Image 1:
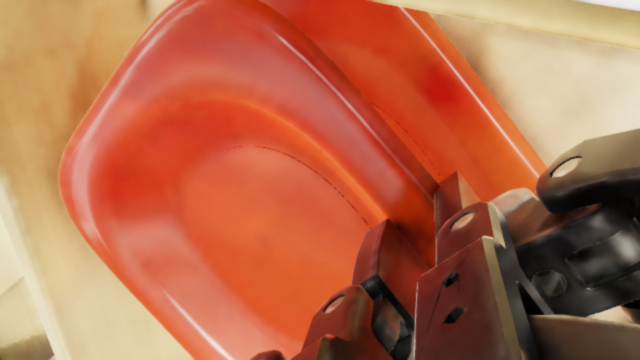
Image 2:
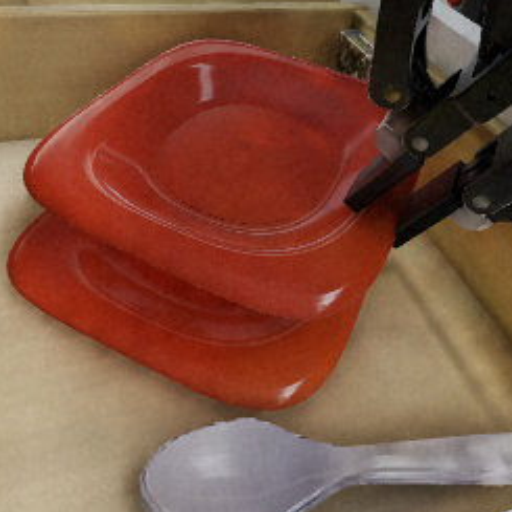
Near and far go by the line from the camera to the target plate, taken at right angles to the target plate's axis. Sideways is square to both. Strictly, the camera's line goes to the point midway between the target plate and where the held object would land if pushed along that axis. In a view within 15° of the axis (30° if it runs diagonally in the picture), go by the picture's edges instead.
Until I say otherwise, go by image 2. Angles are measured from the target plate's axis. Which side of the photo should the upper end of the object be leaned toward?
The right.
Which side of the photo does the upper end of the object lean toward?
The left.
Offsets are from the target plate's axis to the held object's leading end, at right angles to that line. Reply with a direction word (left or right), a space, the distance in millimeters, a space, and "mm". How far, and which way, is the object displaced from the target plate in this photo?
right 10.2 mm
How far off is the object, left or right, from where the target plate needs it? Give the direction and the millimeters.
10.2 mm right
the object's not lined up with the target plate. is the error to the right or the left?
to the right
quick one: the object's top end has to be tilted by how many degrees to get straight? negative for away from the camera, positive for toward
-4°
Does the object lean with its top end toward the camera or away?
toward
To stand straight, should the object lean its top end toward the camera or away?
away
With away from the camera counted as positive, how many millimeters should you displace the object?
0.9 mm
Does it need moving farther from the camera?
Yes.
